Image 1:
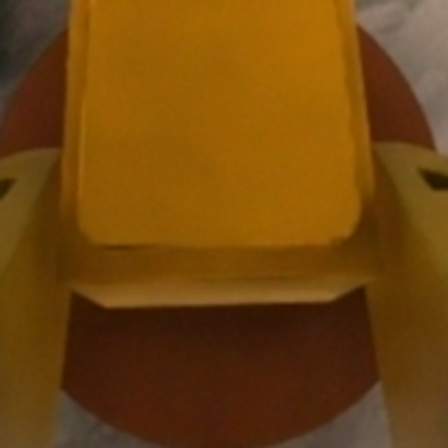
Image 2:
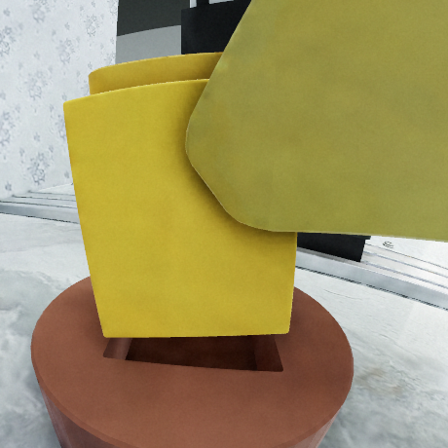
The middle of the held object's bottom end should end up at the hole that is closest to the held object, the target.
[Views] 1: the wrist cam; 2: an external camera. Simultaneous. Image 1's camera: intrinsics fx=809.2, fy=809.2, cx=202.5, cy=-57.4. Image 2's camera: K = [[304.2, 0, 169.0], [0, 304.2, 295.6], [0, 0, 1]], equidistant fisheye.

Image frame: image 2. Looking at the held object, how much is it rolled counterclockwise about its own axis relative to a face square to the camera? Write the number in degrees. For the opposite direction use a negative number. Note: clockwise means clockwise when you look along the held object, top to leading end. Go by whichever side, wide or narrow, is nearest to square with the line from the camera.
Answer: -3
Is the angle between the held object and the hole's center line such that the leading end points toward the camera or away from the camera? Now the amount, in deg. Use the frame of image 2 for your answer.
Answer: 1 deg toward
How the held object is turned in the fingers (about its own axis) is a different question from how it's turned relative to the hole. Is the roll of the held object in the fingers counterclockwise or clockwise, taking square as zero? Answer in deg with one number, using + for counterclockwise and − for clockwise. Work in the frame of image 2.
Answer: +1
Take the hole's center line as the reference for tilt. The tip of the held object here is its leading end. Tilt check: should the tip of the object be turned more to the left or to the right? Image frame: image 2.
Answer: left
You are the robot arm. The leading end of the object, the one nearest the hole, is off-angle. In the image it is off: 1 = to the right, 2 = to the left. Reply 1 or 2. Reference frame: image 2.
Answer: 1
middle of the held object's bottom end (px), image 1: (214, 185)
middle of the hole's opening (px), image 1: (213, 189)
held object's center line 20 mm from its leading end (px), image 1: (215, 155)
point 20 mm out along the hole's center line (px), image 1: (212, 181)
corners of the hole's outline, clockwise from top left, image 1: (108, 86), (312, 78), (329, 301), (106, 309)
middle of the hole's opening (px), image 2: (196, 317)
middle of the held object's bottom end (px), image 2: (197, 294)
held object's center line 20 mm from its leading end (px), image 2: (190, 198)
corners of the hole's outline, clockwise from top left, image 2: (137, 280), (258, 289), (284, 372), (101, 357)
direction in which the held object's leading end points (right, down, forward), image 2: [0.09, 0.89, 0.44]
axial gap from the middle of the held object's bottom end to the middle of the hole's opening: 5.6 mm
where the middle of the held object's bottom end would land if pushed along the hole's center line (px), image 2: (195, 316)
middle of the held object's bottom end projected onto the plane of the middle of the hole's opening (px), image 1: (214, 187)
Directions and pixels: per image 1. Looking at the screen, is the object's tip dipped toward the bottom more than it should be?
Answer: Yes
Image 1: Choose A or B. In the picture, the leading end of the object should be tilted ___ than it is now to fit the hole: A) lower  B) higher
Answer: B
